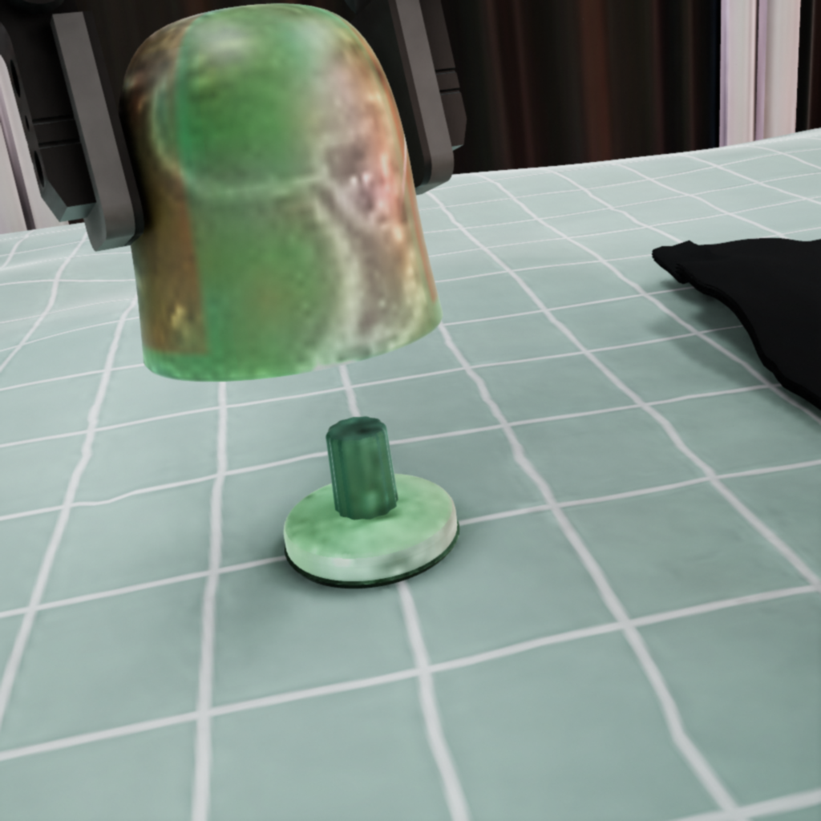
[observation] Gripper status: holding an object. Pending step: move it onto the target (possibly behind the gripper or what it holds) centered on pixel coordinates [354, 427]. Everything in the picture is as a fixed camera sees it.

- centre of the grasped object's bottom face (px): (295, 338)
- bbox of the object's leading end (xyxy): [145, 303, 443, 384]
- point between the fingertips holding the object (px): (274, 196)
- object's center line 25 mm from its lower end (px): (275, 215)
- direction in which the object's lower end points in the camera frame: [0.13, 0.95, 0.30]
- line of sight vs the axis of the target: 66°
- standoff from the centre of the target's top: 22 mm
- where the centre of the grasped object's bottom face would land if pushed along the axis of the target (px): (312, 438)

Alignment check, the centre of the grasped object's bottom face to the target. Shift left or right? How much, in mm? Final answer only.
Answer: 9 mm right

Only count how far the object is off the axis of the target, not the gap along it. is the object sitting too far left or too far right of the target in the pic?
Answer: too far left

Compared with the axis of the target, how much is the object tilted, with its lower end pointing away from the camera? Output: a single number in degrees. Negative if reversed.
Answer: -6

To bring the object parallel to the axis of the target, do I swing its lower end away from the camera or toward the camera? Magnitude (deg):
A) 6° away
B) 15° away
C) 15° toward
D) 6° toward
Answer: A

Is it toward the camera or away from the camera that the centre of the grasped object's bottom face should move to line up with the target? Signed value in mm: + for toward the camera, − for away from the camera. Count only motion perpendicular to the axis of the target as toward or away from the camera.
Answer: -3

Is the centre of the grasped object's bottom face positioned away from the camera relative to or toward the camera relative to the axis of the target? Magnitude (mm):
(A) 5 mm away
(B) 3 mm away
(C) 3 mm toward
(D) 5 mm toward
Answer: C
